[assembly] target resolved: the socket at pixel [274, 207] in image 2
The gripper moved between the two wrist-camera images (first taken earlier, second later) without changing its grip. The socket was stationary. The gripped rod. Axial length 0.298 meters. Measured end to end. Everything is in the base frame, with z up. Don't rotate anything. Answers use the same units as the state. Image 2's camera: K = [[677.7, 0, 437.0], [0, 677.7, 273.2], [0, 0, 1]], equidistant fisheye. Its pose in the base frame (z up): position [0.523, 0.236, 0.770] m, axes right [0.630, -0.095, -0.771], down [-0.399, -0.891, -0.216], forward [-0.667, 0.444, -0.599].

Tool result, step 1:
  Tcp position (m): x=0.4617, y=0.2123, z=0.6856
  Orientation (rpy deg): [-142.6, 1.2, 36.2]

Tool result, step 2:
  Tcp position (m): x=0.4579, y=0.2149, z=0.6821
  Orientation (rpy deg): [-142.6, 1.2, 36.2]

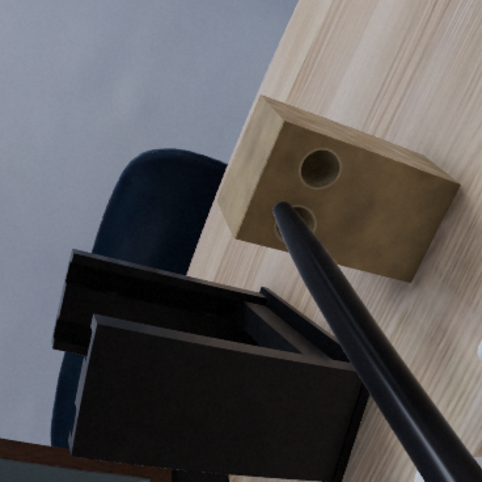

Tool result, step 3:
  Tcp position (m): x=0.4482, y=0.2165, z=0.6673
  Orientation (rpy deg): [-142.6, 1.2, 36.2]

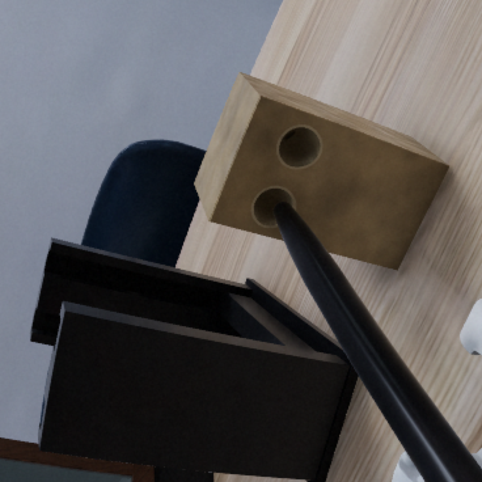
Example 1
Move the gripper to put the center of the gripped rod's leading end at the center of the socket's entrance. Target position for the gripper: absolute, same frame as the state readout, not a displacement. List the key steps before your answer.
Now at x=0.4482, y=0.2165, z=0.6673
Move by x=-0.0078, y=0.0052, z=-0.0007
x: 0.4482 - 0.0078 = 0.4404
y: 0.2165 + 0.0052 = 0.2217
z: 0.6673 - 0.0007 = 0.6666
Answer: x=0.4404, y=0.2217, z=0.6666

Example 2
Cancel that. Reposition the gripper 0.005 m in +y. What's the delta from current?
x=0.0000, y=0.0050, z=0.0000

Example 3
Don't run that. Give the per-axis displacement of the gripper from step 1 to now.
x=-0.0135, y=0.0042, z=-0.0183

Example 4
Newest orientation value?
[-142.6, 1.2, 36.2]
